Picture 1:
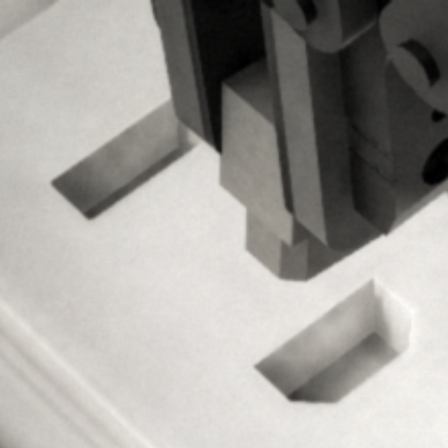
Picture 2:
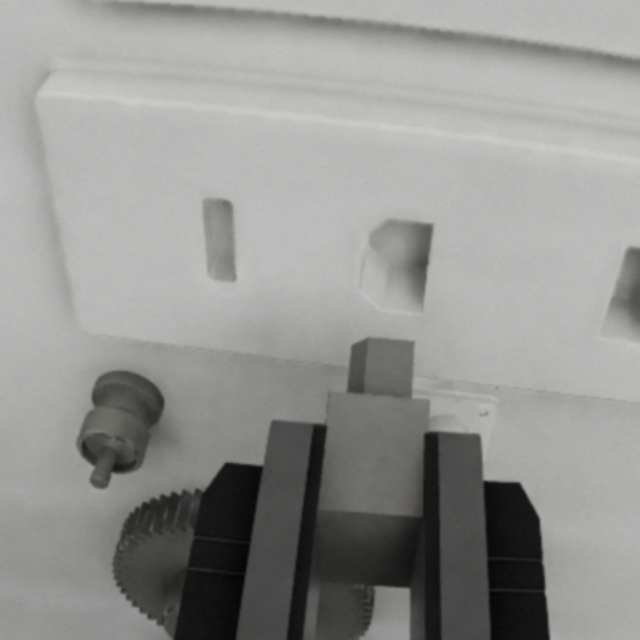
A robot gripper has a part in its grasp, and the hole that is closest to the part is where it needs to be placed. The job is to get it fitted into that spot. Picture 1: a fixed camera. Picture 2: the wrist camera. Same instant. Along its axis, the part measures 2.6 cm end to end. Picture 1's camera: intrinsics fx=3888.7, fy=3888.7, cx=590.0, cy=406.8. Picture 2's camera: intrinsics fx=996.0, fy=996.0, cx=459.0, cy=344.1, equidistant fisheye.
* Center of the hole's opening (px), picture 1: (342, 346)
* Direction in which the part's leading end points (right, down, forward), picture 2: [0.02, -0.80, 0.59]
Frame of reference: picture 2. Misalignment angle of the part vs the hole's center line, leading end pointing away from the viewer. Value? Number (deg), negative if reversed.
-7
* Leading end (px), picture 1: (325, 235)
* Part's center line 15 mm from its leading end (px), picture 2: (372, 473)
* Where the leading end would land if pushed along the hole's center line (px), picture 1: (329, 353)
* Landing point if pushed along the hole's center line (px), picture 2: (398, 259)
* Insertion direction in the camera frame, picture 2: [0.06, -0.72, 0.70]
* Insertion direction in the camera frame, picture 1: [-0.04, 0.55, 0.84]
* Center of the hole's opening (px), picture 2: (394, 268)
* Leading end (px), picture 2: (379, 375)
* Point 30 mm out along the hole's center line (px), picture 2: (370, 420)
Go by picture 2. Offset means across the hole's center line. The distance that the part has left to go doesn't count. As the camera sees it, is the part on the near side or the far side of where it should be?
the near side
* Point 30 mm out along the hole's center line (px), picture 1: (338, 193)
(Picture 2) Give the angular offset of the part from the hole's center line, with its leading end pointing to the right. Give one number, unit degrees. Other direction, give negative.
-4
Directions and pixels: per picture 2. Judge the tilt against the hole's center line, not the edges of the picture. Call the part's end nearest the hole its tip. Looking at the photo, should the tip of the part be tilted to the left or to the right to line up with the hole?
To the right.
